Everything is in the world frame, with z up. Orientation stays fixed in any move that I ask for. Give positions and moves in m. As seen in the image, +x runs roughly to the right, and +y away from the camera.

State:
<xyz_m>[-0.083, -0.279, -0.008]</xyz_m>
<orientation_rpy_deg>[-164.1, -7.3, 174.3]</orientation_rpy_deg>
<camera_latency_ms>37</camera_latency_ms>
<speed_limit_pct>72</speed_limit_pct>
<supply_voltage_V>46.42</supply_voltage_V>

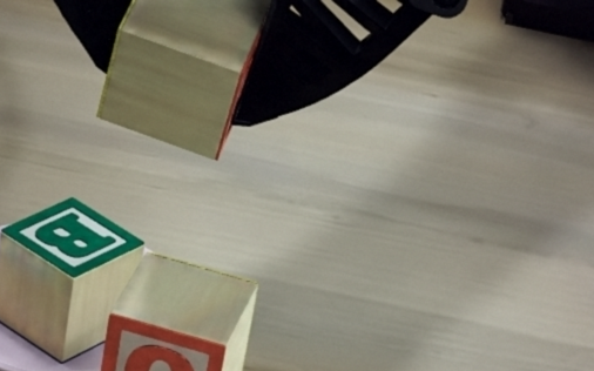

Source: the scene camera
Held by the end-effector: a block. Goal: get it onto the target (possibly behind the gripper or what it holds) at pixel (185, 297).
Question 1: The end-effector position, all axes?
[-0.083, -0.279, -0.008]
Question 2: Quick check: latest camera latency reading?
37 ms
